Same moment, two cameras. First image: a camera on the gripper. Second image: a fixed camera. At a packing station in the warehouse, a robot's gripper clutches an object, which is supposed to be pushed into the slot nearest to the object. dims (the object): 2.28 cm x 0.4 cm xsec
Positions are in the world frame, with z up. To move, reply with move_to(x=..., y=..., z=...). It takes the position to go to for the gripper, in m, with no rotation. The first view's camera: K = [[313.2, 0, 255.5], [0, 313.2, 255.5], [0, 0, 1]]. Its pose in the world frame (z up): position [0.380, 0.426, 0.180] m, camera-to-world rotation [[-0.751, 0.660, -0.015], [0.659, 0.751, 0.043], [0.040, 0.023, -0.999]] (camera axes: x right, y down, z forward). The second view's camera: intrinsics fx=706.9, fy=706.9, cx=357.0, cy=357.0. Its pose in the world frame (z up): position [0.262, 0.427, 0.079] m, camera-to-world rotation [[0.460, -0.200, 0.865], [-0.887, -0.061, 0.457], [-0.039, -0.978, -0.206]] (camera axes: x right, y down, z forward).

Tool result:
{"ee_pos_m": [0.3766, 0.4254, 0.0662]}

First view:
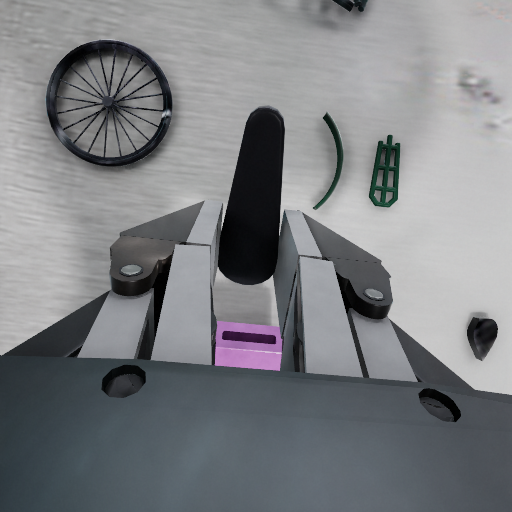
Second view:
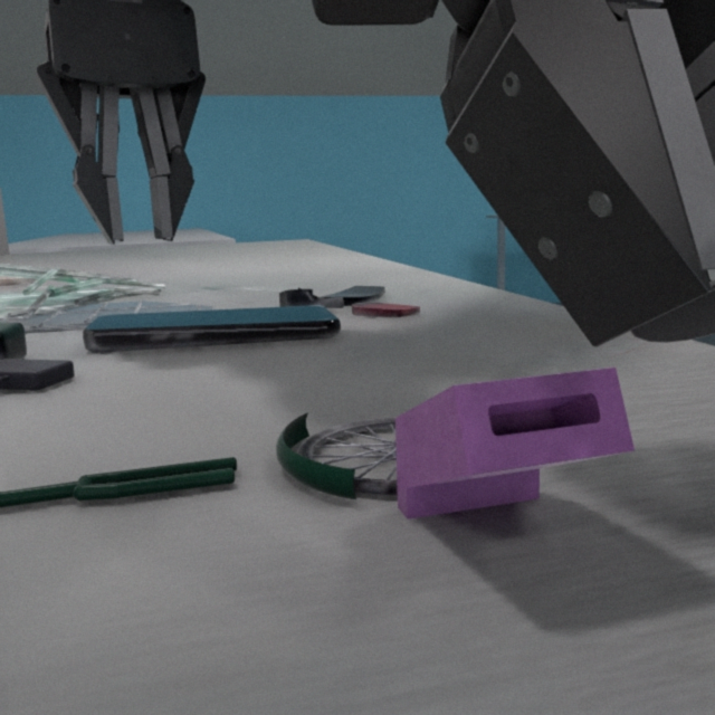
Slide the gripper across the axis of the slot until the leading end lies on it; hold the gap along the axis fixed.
move_to(x=0.3706, y=0.4273, z=0.0593)
